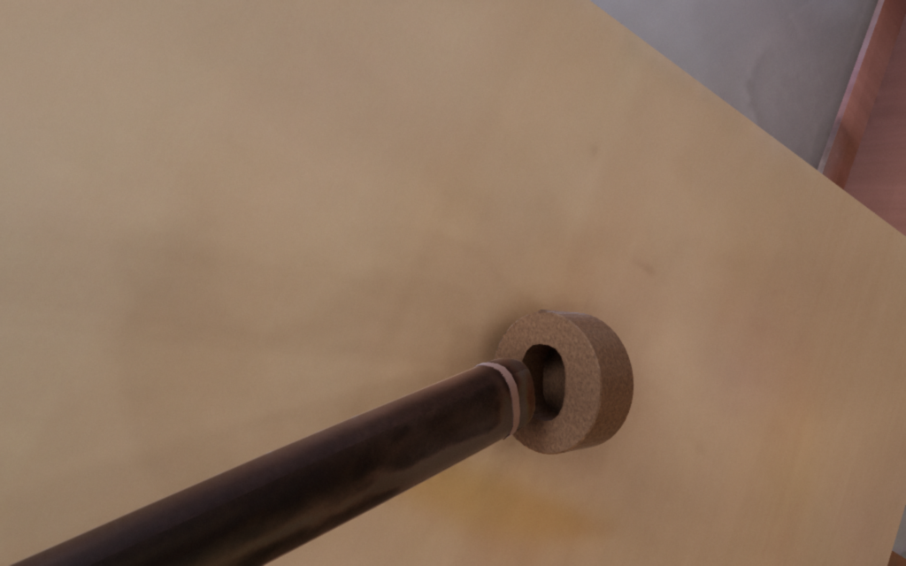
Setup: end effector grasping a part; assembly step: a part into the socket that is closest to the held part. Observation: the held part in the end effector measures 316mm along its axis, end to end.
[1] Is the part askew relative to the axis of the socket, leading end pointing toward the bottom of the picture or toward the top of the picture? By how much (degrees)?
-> 13° up

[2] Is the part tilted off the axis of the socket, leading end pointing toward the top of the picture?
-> yes

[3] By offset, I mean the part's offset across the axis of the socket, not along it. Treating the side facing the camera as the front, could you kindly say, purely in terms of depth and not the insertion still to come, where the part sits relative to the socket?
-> Behind it

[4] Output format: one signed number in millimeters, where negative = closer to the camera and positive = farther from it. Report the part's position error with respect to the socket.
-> 9

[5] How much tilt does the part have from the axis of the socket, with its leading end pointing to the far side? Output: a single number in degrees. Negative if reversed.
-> 4

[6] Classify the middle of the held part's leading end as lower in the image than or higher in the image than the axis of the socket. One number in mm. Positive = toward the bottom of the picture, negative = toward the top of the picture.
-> 2
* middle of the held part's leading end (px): (516, 389)
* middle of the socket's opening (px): (541, 382)
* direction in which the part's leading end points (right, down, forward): [0.65, -0.16, 0.74]
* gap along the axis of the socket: 7 mm
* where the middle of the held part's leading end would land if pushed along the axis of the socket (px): (527, 388)
